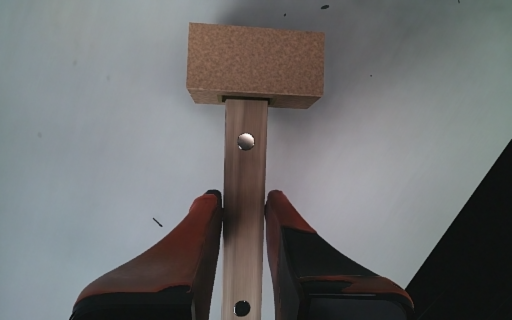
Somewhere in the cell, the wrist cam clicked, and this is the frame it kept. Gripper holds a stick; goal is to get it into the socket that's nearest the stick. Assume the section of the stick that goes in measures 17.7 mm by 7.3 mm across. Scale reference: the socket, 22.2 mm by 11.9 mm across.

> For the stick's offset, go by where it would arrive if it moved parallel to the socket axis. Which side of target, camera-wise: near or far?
Near.
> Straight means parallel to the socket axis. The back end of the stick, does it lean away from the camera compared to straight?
Yes
